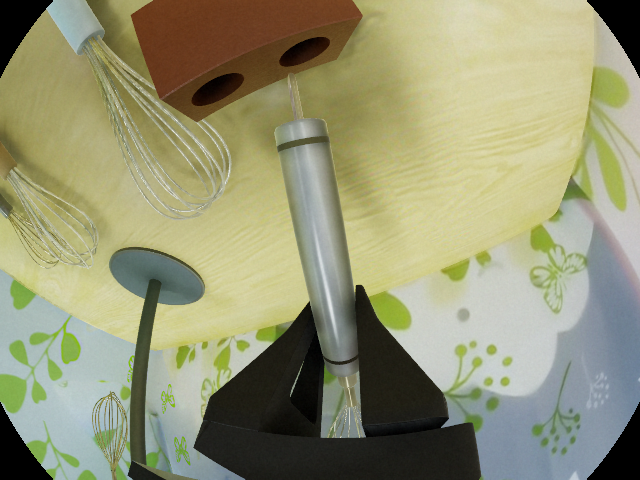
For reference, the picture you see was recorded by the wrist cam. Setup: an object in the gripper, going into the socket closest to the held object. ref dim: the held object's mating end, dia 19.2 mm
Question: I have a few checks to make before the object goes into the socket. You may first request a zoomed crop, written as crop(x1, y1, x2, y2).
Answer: crop(120, 0, 390, 270)
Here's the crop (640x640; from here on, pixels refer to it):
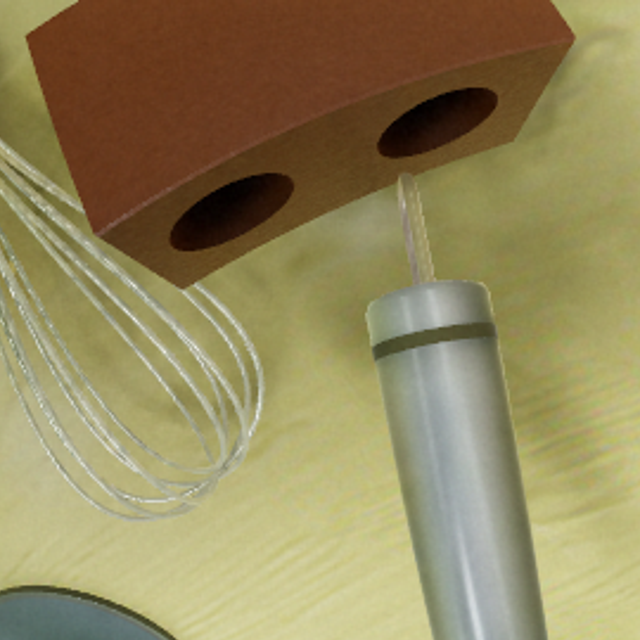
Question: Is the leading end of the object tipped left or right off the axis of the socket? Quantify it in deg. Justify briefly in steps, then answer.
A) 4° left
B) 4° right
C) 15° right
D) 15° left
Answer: Leading end at x=403, y=175
50 mm back along its center line: x=460, y=478
If it were straight, that would be at x=539, y=451
The difference has a component of 80.0 px left
At about 6.31 px/mm, that's 80.0 / 6.31 = 12.7 mm
Its back end leans asin(12.7 / 50) = 15° that way, so its leading end points right
=> C
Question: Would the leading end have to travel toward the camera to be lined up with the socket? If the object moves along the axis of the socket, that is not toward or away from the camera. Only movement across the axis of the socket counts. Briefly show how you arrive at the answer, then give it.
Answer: Leading end at x=403, y=175, socket at x=438, y=124
Gap along the axis ≈ 4.9 mm
Pushed straight in, it lands at x=390, y=151
Its miss has a component of 4.3 px away from the camera
Scale that way ≈ 2.3 px/mm
Offset = 4.3 / 2.3 = 1.9 mm
=> Yes
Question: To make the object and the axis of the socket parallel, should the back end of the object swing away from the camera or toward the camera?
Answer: Away
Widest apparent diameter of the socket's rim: 131 px
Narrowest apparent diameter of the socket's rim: 48 px
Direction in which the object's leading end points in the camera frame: [-0.18, -0.95, -0.27]
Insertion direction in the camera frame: [-0.43, -0.85, -0.30]
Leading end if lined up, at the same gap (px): x=451, y=148
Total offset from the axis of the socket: 8.9 mm
